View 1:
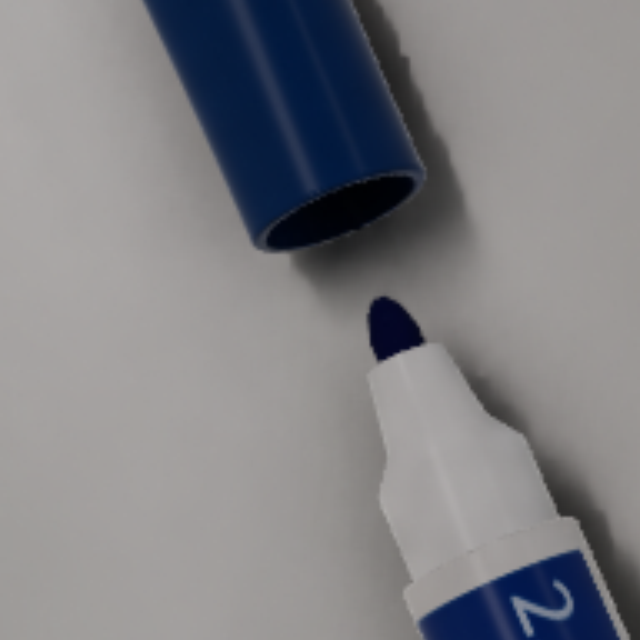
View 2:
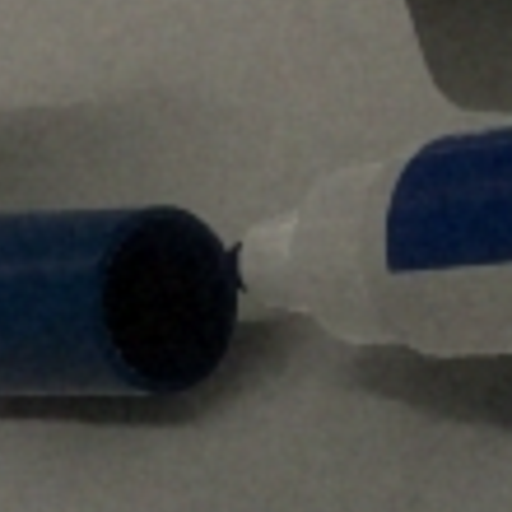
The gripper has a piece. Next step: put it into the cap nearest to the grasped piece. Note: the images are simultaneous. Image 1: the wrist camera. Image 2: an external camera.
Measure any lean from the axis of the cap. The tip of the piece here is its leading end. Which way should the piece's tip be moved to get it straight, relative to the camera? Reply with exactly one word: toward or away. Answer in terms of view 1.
toward

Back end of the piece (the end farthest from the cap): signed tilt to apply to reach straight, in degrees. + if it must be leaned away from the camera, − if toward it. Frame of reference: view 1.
2°

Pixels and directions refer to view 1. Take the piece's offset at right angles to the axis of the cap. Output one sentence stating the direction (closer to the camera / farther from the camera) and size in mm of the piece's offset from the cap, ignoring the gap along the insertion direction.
The piece is 2.8 mm closer to the camera.
